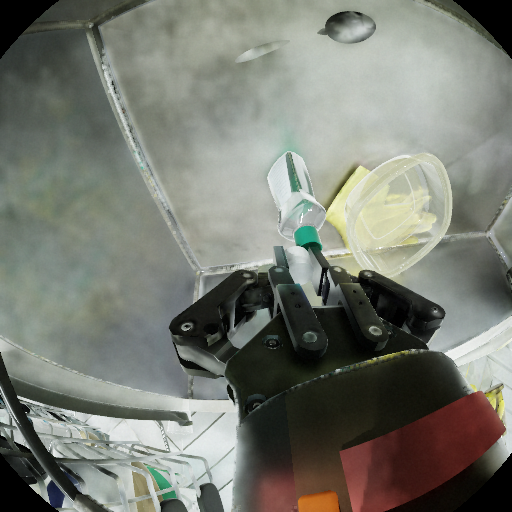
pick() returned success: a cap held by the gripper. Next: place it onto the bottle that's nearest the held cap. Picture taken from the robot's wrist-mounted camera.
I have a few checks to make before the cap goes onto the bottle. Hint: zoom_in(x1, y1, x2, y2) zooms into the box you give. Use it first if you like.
zoom_in(250, 220, 350, 320)
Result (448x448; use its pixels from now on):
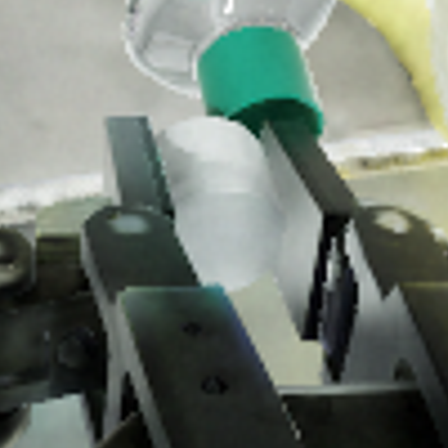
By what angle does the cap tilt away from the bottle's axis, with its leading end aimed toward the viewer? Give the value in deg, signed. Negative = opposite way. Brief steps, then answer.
Leading end at [199, 171]
10 mm back along its center line: [208, 210]
If it were straight, that would be at [209, 219]
The difference has a component of 7.6 px toward the viewer
At about 3.4 px/mm, that's 7.6 / 3.4 = 2.2 mm
Its tail end leans asin(2.2 / 10) = 13° that way, so its leading end points away from the viewer
Final answer: -13
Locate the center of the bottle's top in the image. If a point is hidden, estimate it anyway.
[268, 133]
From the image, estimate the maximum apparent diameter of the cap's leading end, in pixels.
134 px
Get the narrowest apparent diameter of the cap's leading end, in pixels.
102 px
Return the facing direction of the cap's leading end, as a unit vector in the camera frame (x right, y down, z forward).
[-0.03, -0.63, 0.78]
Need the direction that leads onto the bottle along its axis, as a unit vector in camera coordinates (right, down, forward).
[-0.06, -0.78, 0.62]
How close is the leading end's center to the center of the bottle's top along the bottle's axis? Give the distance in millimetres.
4.9 mm
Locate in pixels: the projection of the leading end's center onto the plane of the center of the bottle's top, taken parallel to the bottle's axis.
[194, 148]
